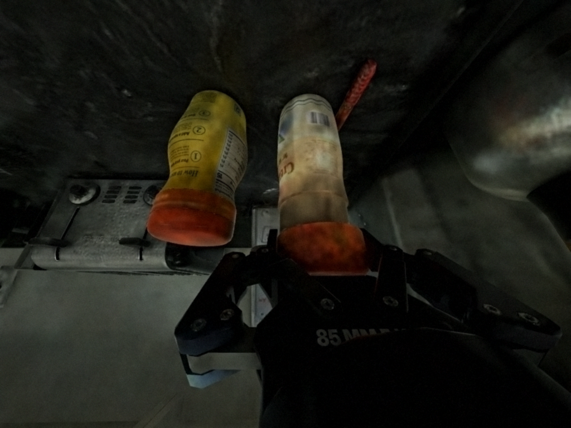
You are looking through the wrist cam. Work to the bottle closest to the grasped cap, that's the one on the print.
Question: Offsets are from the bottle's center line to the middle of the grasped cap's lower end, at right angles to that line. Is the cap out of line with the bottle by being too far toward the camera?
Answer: Yes
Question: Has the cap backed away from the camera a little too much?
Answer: No
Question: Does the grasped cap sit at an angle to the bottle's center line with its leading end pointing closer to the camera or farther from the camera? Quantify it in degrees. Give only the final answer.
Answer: 5° farther
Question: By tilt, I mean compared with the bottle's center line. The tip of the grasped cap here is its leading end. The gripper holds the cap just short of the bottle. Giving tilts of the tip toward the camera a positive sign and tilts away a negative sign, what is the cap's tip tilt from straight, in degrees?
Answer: -5°
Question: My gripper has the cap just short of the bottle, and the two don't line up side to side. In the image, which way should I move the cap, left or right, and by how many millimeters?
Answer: Left, 3 mm
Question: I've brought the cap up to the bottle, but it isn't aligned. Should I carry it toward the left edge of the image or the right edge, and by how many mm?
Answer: The left edge, 3 mm
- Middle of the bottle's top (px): [314, 234]
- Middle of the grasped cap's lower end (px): [317, 239]
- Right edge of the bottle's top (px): [350, 232]
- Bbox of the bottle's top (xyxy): [279, 222, 350, 242]
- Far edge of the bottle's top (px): [314, 242]
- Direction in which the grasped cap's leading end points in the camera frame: [-0.01, -0.88, 0.48]
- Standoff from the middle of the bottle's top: 10 mm
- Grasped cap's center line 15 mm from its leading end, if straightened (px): [319, 256]
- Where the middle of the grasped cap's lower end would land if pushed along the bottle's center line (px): [317, 229]
